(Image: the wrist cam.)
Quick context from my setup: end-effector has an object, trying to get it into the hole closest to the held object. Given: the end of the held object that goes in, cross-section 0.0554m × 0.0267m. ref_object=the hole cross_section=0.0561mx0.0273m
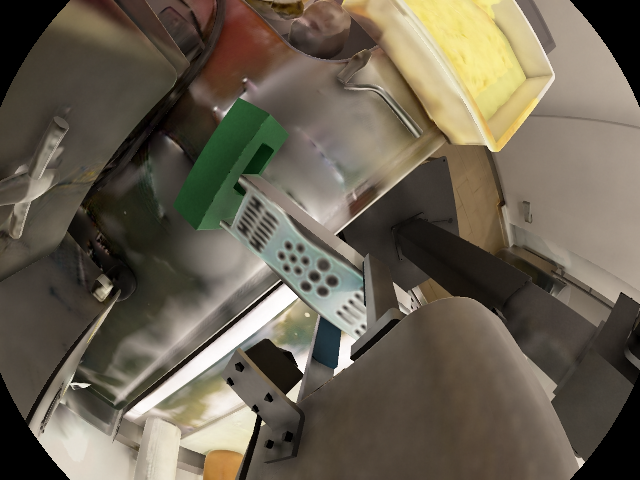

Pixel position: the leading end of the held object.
x=237, y=199
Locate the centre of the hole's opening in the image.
x=252, y=170
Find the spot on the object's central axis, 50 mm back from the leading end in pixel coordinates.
x=276, y=233
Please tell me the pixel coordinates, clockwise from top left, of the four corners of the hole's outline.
x=263, y=141, x=275, y=149, x=243, y=196, x=229, y=193
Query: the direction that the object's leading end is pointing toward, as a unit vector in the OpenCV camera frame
[-0.77, -0.62, 0.13]
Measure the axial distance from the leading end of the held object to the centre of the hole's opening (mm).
9.8 mm
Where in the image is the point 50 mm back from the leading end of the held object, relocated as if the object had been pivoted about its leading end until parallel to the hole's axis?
x=277, y=232
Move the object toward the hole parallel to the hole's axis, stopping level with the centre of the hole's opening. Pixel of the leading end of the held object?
x=230, y=193
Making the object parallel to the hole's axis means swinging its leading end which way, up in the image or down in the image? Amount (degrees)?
Down, 1°
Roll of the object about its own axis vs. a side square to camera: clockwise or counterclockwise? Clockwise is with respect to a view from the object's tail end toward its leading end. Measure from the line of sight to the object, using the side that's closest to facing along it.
Counterclockwise
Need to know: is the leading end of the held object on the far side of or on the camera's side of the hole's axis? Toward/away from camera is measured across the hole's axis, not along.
Camera's side
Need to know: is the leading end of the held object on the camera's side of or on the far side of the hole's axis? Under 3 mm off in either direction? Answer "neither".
Camera's side
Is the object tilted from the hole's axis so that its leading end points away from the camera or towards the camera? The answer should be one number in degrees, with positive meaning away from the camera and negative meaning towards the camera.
0
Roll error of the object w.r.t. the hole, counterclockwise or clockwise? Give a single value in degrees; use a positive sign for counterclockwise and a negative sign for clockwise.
+15
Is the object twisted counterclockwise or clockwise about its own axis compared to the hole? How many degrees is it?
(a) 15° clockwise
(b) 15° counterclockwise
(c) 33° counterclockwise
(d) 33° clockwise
b
